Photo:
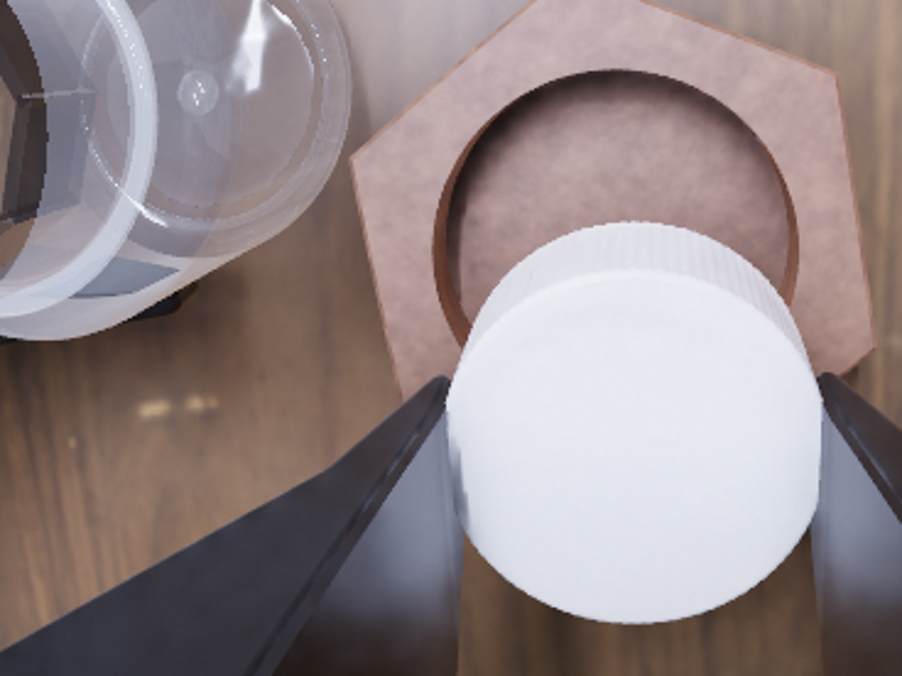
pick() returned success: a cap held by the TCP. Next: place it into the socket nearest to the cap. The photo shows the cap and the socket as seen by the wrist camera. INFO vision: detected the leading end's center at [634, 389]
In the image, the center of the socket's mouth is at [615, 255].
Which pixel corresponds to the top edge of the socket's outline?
[611, 69]
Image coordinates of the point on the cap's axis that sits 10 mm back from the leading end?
[634, 426]
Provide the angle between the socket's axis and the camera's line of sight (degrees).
10
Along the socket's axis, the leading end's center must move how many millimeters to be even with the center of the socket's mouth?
Unclear from nearly end-on: roughly 9 to 24 mm. A side view would help.
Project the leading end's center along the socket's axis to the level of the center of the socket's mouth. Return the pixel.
[635, 358]
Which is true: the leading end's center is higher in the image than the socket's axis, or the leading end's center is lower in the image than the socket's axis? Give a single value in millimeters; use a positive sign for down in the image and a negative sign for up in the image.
12
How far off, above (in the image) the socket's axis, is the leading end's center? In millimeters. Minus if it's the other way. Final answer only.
-12
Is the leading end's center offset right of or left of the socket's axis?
Right
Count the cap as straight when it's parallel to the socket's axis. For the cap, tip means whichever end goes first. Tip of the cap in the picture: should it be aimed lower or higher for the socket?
lower
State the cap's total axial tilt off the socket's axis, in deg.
6
